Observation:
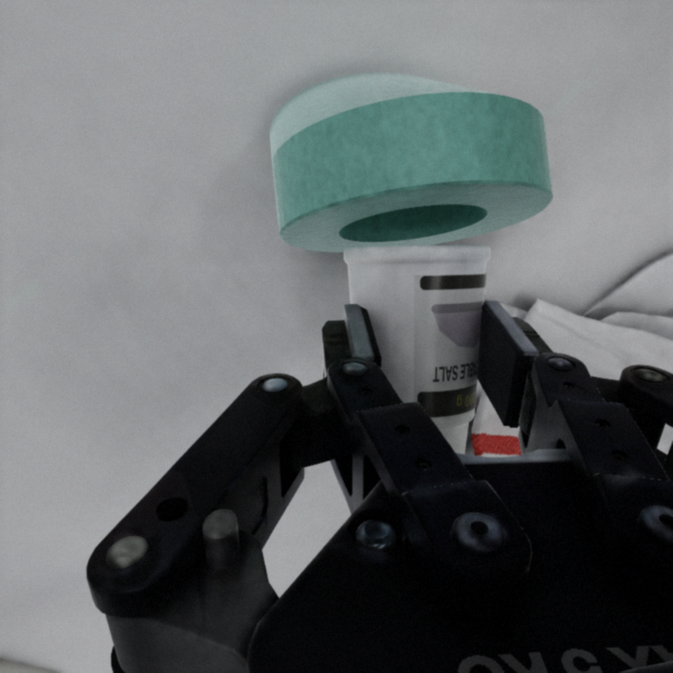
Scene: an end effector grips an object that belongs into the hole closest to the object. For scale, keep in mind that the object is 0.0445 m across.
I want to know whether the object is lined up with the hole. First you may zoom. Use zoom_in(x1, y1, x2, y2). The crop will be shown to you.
zoom_in(240, 150, 590, 500)
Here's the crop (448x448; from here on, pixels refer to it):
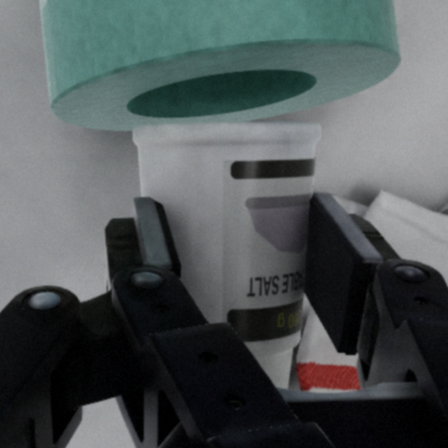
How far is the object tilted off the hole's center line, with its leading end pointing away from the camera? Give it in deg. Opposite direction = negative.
-9
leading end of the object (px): (225, 122)
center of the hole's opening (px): (219, 96)
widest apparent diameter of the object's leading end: 188 px
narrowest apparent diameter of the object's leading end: 3 px
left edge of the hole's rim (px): (127, 109)
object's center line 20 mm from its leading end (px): (223, 206)
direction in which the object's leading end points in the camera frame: [-0.01, -0.99, -0.15]
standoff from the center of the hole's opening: 6.4 mm
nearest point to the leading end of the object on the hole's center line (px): (222, 123)
